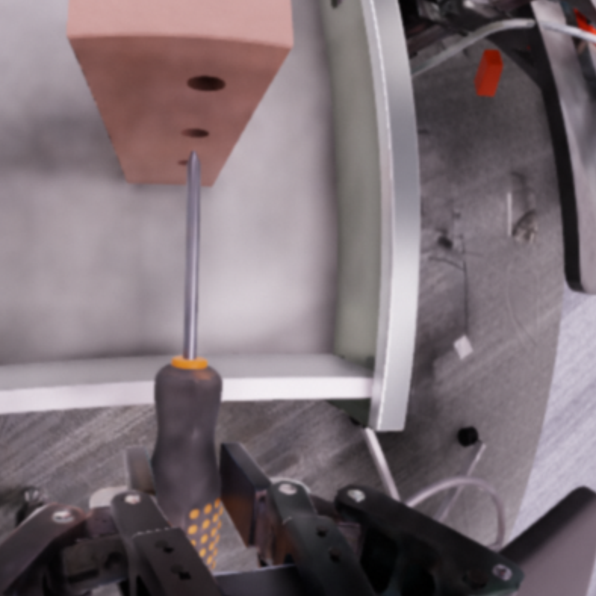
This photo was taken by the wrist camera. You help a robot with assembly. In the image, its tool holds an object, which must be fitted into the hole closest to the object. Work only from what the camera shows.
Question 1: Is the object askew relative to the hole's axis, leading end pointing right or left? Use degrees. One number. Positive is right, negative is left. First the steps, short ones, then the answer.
Leading end at (193, 151)
50 mm back along its center line: (190, 300)
If it were straight, that would be at (188, 300)
The difference has a component of 1.9 px right
At about 3.1 px/mm, that's 1.9 / 3.1 = 0.6 mm
Its back end leans asin(0.6 / 50) = 1° that way, so its leading end points left
Answer: -1

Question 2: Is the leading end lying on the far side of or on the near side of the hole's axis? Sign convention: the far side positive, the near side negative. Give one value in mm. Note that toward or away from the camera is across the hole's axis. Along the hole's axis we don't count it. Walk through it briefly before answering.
Leading end at (193, 151), hole at (195, 133)
Gap along the axis ≈ 7.6 mm
Pushed straight in, it lands at (194, 130)
Its miss has a component of 2.6 px to the near side
Scale that way ≈ 0.9 px/mm
Offset = 2.6 / 0.9 = 2.9 mm
Answer: -2.9
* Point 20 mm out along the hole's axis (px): (193, 189)
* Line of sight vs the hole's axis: 72°
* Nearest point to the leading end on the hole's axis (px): (194, 153)
